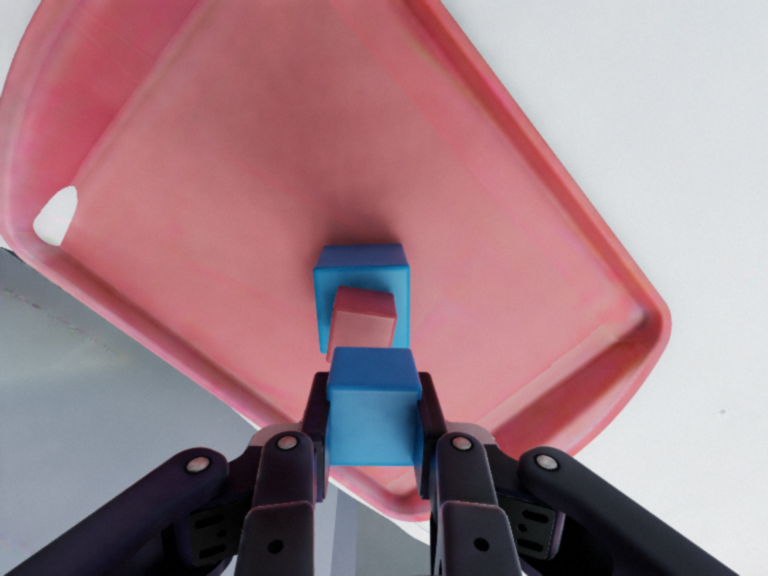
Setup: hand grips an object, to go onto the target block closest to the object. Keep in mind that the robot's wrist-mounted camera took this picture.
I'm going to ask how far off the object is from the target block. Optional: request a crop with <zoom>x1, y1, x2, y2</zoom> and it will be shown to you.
<zoom>240, 320, 440, 520</zoom>
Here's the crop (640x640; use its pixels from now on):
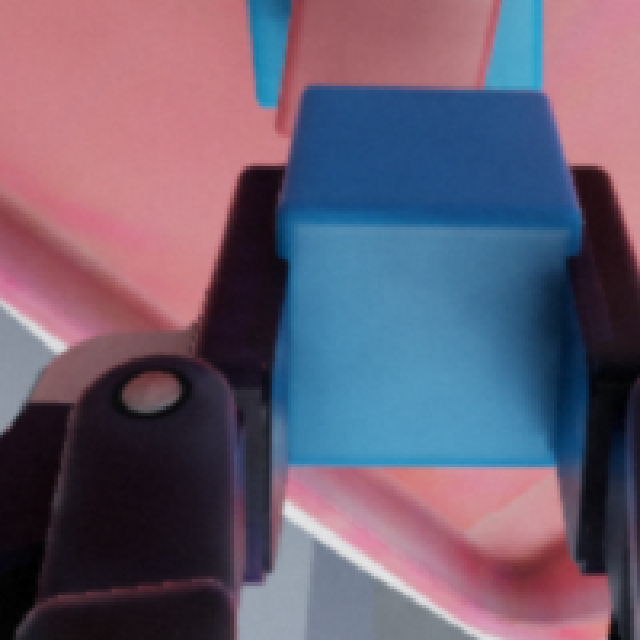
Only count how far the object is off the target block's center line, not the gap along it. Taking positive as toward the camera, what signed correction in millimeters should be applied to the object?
+1.5 mm
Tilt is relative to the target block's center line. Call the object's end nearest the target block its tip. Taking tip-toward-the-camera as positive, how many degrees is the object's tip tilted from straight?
-5 degrees
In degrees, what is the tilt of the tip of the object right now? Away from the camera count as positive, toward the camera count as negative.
+5°
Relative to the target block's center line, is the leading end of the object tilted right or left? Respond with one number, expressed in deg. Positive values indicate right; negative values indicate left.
0
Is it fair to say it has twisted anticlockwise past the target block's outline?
Yes
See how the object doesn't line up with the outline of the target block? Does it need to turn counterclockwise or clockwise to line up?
clockwise
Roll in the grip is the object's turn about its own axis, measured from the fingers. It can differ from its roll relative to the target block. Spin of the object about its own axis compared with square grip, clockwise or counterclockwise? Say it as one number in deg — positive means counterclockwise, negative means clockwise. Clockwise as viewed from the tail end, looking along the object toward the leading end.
-1
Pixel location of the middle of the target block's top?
(387, 65)
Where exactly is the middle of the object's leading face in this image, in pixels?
(421, 194)
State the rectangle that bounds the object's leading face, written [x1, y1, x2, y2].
[298, 79, 550, 302]
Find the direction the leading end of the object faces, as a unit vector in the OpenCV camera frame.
[-0.04, -0.27, 0.96]
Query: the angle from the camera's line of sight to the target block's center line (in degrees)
29°
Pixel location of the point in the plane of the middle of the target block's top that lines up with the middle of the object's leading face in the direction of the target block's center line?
(420, 75)
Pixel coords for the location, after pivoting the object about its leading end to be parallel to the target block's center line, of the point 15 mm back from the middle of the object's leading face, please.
(422, 276)
